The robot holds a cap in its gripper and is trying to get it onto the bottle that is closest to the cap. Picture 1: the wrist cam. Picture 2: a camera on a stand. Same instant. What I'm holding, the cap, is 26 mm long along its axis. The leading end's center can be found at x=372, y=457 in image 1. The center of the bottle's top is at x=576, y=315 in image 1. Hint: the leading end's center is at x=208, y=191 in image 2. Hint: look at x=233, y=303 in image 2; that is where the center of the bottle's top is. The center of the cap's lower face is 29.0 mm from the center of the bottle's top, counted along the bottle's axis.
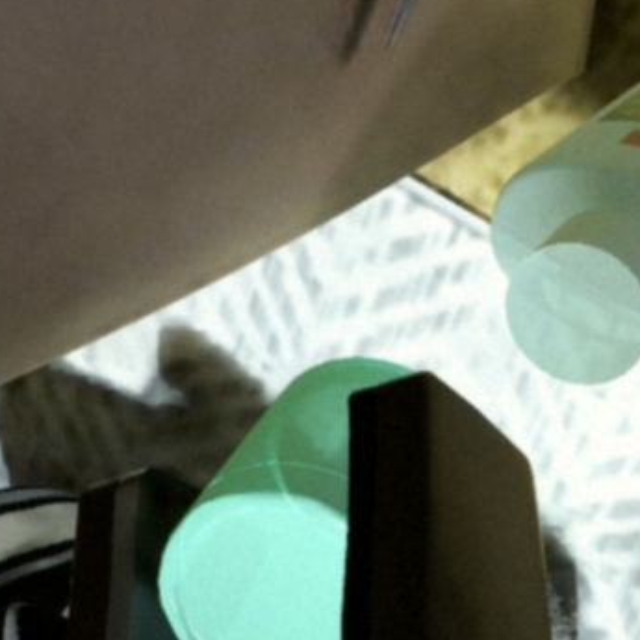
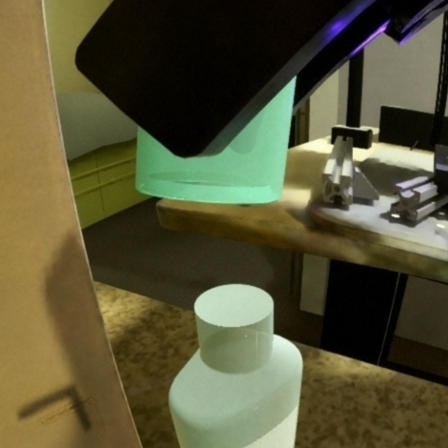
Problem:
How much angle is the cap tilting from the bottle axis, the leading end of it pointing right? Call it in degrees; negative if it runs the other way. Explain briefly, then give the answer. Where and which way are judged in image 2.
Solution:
Leading end at x=208, y=191
10 mm back along its center line: x=213, y=127
If it were straight, that would be at x=205, y=127
The difference has a component of 8.6 px right
At about 6.79 px/mm, that's 8.6 / 6.79 = 1.3 mm
Its rear end leans asin(1.3 / 10) = 7° that way, so its leading end points left
So: -7
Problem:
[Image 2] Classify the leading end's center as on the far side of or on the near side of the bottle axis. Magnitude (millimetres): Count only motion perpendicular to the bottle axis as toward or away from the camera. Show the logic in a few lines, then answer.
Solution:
Image 2: leading end at x=208, y=191, bottle at x=233, y=303
Image 1: leading end at x=372, y=457, bottle at x=576, y=315
Let g be the gap along the axis, d the offset away from image 2's camera, and s the offset to the right in image 2
s ≈ -3.6 mm
In image 2 it looks 17.5 mm out along the axis: 0.85 g + 0.53 d + 0.01 s = 17.5
In image 1 it looks 24.0 mm out along the axis: 0.47 g - 0.86 d + 0.2 s = 24.0
Solving: g = 28.8 mm, d = -13.0 mm
So: near side, 13.0 mm
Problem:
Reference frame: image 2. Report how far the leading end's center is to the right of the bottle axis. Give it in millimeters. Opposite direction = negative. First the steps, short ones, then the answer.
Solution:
Leading end at x=208, y=191, bottle at x=233, y=303
Gap along the axis ≈ 29.0 mm
Pushed straight on, it lands at x=218, y=340
Its miss has a component of 17.4 px left
Scale that way ≈ 4.85 px/mm
Offset = 17.4 / 4.85 = 3.6 mm
So: -3.6
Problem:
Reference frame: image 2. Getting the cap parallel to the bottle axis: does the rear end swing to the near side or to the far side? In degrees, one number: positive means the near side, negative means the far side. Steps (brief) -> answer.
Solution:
If it were straight, the cap would be seen about 75° from end-on
It's seen about 82° from end-on
Its rear end leans 82 - 75 = 7° to the far side, so its leading end points to the near side
So: +7
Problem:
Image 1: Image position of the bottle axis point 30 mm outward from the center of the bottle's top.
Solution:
x=481, y=428
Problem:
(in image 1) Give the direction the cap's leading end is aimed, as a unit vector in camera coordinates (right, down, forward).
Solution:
[0.22, -0.33, 0.92]
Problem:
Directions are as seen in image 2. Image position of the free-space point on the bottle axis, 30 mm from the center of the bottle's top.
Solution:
x=228, y=167
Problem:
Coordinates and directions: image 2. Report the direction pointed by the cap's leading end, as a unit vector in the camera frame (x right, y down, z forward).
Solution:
[-0.10, 0.88, 0.46]
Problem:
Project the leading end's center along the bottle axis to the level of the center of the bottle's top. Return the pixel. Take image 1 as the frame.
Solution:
x=478, y=347
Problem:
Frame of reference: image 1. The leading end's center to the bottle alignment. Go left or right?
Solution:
right
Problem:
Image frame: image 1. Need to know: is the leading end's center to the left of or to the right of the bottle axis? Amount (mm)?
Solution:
left, 12.0 mm
